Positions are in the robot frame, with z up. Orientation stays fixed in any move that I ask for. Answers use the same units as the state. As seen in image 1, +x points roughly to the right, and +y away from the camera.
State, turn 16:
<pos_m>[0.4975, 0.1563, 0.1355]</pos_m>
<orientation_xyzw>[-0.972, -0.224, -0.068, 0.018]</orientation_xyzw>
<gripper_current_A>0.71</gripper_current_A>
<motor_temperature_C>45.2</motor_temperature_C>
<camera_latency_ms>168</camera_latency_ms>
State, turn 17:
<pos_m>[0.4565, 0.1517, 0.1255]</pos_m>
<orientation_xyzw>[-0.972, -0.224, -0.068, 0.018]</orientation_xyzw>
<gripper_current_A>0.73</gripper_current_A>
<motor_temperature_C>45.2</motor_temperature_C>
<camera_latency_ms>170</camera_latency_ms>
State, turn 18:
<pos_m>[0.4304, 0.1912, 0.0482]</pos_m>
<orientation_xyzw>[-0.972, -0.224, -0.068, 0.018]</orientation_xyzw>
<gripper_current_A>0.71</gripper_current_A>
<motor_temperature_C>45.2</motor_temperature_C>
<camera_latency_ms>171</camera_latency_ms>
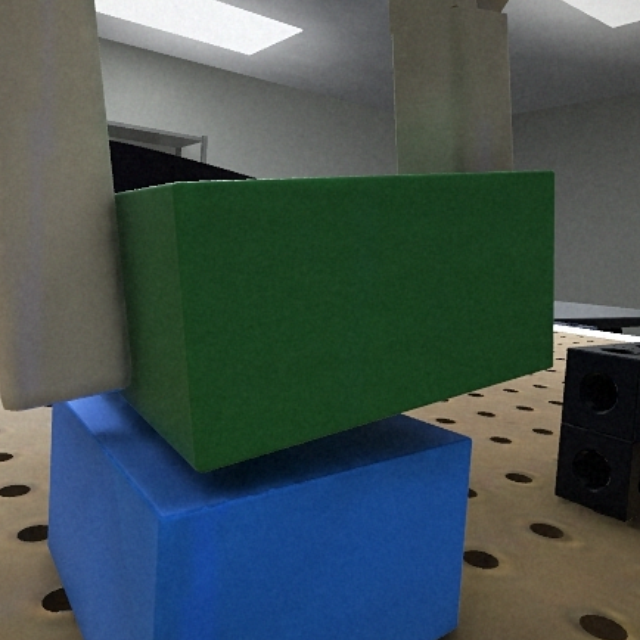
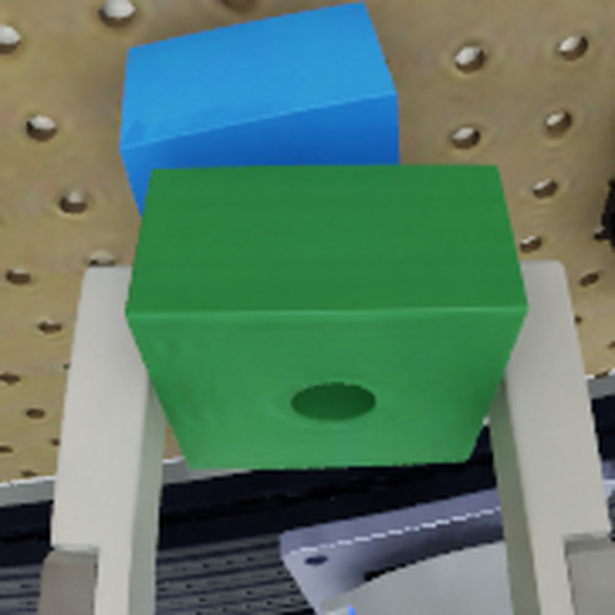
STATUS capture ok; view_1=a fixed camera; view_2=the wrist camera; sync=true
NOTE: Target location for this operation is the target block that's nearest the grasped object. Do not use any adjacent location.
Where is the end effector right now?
[0.4304, 0.1912, 0.0482]
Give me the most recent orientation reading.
[-0.972, -0.224, -0.068, 0.018]
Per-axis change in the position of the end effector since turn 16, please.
[-0.0671, 0.0349, -0.0873]
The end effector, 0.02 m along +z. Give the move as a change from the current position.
[0.0000, 0.0000, 0.0200]
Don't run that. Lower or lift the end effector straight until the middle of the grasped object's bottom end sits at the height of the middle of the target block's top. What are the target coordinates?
[0.4304, 0.1912, 0.0397]
